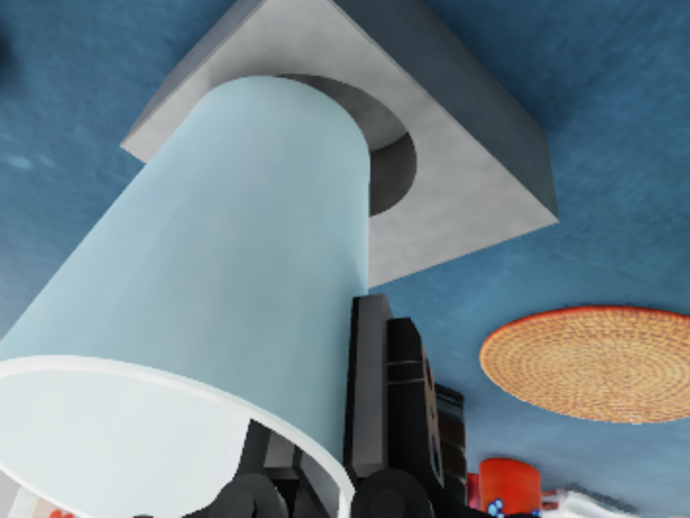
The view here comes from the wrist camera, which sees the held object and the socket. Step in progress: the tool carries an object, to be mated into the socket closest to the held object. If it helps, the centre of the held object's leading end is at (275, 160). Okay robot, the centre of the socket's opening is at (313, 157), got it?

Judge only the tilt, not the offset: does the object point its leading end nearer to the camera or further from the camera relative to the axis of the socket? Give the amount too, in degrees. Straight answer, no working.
further, 9°
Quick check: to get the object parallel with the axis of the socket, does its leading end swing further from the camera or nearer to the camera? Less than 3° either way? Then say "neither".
nearer
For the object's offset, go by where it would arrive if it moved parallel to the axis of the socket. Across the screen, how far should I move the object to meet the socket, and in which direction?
12.5 mm to the right
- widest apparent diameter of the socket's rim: 206 px
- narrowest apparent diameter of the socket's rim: 141 px
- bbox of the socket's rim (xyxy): [215, 74, 416, 221]
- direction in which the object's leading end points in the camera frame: [0.16, -0.58, 0.80]
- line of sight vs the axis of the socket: 47°
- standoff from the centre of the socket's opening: 7.3 mm
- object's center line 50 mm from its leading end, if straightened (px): (229, 284)
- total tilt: 9°
